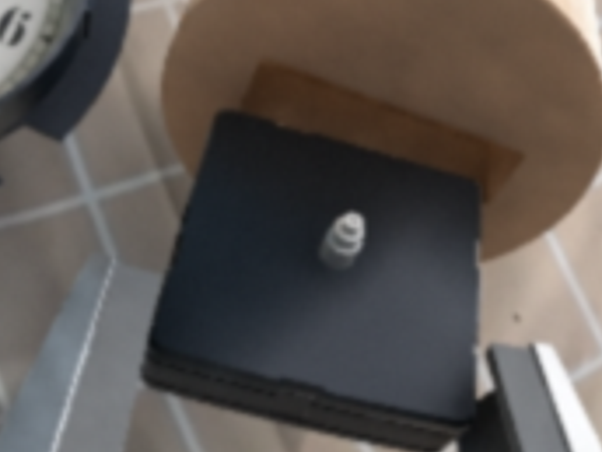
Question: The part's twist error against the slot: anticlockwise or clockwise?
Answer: The twist error is anticlockwise.
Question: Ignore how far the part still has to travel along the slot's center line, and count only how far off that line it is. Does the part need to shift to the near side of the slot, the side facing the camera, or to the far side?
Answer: near
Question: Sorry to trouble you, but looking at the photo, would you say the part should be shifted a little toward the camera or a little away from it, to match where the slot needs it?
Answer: toward
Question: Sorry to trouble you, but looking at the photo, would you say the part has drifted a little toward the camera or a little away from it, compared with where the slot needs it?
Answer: away
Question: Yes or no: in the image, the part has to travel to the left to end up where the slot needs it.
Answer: No
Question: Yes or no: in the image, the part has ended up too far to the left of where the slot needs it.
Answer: Yes
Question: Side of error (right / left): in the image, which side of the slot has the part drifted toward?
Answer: Left
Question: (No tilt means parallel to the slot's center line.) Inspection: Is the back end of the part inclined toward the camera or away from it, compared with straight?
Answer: The back end is inclined 2° away from the camera.
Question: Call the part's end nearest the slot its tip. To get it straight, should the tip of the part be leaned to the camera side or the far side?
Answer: Lean it 2° to the far side.
